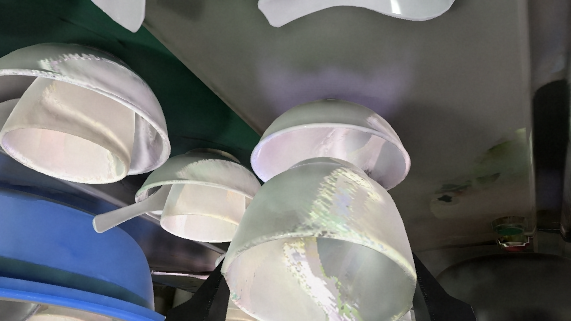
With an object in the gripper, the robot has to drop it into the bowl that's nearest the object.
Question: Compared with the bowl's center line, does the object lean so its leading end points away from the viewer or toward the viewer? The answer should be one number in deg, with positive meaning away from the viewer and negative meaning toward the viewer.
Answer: 18

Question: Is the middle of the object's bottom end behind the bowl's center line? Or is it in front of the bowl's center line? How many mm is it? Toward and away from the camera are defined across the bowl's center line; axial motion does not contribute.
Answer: 40.5 mm in front

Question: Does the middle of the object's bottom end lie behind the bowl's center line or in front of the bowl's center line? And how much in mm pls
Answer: 40.5 mm in front

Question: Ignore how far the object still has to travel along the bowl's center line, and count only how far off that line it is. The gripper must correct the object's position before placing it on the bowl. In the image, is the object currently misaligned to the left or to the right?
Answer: To the left

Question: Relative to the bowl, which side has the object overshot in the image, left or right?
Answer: Left
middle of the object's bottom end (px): [325, 191]
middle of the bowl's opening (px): [329, 169]
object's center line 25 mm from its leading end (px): [322, 236]
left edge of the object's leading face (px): [278, 188]
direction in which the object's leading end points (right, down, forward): [0.08, -0.71, 0.70]
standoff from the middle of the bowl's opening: 32.3 mm
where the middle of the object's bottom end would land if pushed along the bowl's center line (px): [328, 129]
